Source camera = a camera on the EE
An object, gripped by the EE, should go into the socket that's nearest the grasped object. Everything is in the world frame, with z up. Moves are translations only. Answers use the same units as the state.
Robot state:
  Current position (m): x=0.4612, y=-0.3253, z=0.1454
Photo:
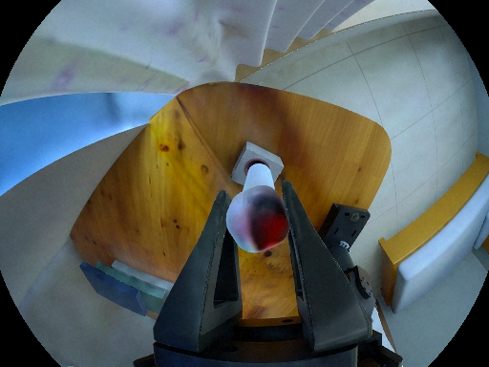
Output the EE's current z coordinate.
0.1454

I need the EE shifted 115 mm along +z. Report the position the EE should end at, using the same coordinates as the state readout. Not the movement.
x=0.4612, y=-0.3253, z=0.2604
